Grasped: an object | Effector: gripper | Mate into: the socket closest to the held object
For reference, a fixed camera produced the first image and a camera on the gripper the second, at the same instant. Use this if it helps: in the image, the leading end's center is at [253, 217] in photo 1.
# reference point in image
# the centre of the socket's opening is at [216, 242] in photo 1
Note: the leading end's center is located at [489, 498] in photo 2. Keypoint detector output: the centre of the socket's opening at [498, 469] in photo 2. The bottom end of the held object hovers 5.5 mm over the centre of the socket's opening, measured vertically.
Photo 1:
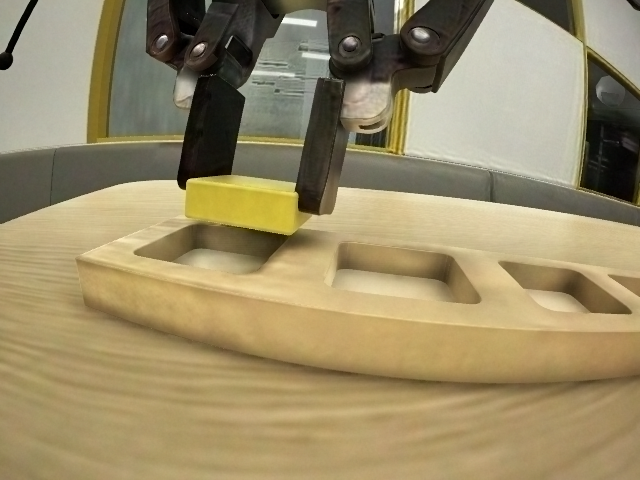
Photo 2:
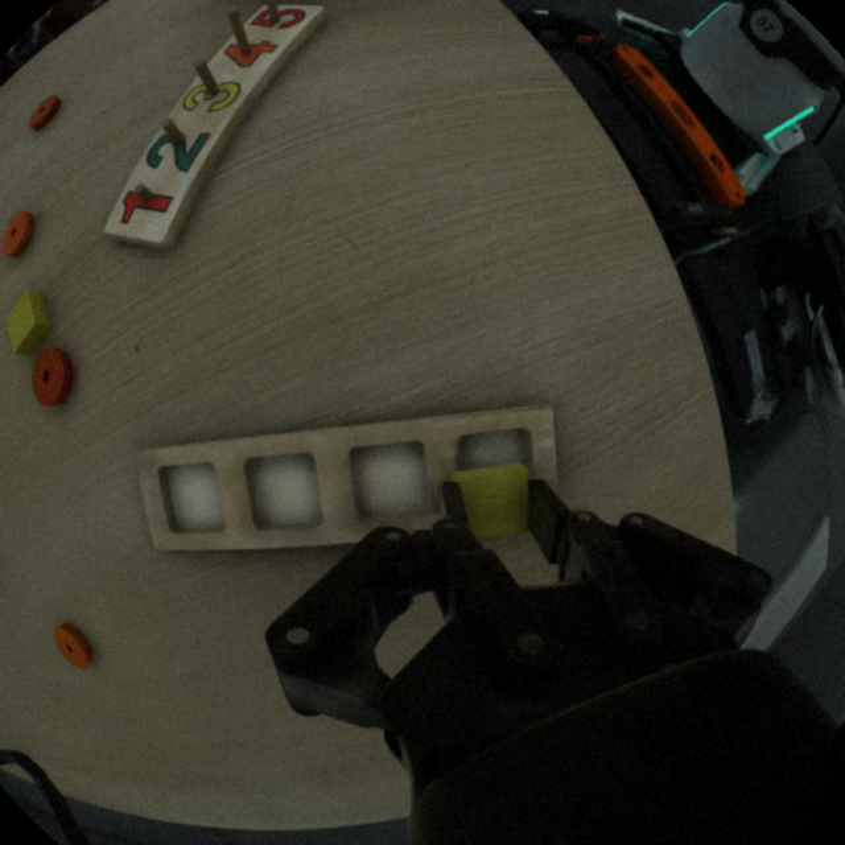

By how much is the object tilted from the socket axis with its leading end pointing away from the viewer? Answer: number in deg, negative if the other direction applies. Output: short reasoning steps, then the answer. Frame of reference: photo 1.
If it were straight, the object would be seen about 77° from end-on
It's seen about 78° from end-on
Its back end leans 78 - 77 = 1° away from the viewer, so its leading end points toward the viewer
Final answer: -1
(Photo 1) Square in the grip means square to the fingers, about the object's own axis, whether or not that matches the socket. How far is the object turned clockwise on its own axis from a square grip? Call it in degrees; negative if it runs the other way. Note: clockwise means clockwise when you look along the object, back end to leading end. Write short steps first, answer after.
Across its leading end, its midline runs from [207, 210] to [303, 225]
Square in the fingers, that would run from [210, 209] to [302, 226]
So it's rolled about 6° anticlockwise
Final answer: -6
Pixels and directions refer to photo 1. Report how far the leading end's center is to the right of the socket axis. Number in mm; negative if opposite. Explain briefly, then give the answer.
Leading end at [253, 217], socket at [216, 242]
Gap along the axis ≈ 5.5 mm
Pushed straight in, it lands at [252, 234]
Its miss has a component of 36.7 px to the right
Scale that way ≈ 3.36 px/mm
Offset = 36.7 / 3.36 = 10.9 mm
Final answer: 10.9
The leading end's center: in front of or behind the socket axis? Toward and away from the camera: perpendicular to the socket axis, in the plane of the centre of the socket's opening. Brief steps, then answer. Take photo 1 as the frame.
Photo 1: leading end at [253, 217], socket at [216, 242]
Photo 2: leading end at [489, 498], socket at [498, 469]
Let g be the gap along the axis, d the offset away from photo 1's camera, and s the offset to the right in photo 1
s ≈ 10.9 mm
In photo 1 it looks 7.4 mm out along the axis: 0.95 g + 0.3 d - 0.02 s = 7.4
In photo 2 it looks 3.8 mm out along the axis: 0.33 g + 0.84 d - 0.44 s = 3.8
Solving: g = 5.5 mm, d = 8.1 mm
Final answer: Behind
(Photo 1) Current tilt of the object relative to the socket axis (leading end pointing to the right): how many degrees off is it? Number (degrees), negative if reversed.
-4
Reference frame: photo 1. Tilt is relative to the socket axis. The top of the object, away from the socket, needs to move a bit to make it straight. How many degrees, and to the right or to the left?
4° to the left
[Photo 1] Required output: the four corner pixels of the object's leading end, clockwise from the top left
[182, 218], [227, 204], [312, 217], [291, 236]
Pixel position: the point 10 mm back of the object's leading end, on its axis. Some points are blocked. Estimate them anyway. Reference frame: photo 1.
[256, 184]
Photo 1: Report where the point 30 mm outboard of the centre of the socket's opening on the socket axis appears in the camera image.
[218, 133]
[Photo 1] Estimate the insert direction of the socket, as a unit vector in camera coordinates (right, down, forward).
[-0.08, 0.96, 0.28]
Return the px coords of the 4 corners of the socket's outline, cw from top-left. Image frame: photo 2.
[457, 435], [531, 426], [535, 500], [464, 511]
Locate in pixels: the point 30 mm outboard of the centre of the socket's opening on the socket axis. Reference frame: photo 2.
[519, 482]
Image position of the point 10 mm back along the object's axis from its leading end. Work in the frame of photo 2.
[494, 505]
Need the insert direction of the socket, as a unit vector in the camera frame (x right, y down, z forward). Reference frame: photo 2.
[-0.08, -0.06, 0.99]
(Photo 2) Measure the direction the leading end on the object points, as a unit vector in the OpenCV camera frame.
[-0.04, -0.10, 0.99]
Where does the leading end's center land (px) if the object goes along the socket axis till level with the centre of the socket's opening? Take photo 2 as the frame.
[486, 495]
